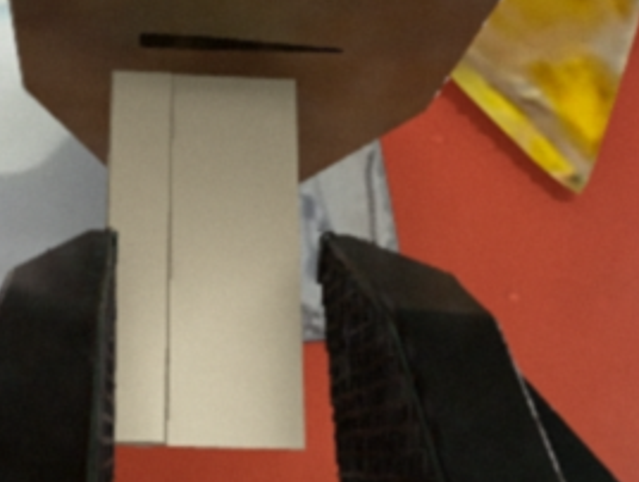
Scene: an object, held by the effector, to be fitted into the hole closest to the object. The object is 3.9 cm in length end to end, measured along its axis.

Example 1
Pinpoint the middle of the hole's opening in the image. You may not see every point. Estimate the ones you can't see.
(241, 45)
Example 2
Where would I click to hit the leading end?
(204, 76)
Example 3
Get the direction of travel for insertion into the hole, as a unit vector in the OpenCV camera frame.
[0.03, -0.95, 0.30]
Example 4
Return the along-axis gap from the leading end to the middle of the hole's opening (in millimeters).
1.9 mm
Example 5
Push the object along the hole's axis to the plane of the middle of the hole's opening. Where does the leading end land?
(204, 59)
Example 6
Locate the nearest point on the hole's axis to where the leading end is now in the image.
(241, 62)
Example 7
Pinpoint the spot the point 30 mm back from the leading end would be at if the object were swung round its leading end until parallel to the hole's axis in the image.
(198, 355)
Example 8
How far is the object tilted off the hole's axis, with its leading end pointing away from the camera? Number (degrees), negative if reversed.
2
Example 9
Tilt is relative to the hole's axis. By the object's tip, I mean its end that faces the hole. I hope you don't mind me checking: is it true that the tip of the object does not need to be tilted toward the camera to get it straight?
No
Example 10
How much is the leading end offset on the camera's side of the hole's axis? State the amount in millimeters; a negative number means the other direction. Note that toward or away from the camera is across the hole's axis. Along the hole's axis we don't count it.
-3.2
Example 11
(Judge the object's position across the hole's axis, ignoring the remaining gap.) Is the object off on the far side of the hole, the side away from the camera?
Yes
